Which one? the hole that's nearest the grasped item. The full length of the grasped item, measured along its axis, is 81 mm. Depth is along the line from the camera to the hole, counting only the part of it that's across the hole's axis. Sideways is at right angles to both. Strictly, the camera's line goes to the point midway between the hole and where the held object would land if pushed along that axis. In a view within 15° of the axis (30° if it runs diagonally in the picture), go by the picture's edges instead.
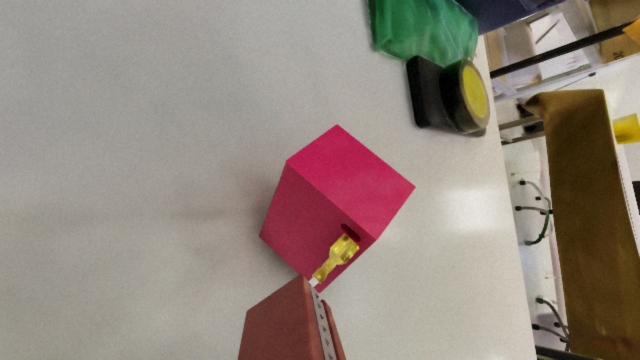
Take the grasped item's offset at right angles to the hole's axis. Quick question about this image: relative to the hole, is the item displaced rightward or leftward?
It's displaced rightward.
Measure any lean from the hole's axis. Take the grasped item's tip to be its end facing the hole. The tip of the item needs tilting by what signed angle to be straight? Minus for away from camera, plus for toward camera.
-10°
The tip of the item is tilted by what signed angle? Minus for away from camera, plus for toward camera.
+10°
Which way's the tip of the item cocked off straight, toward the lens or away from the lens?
Toward
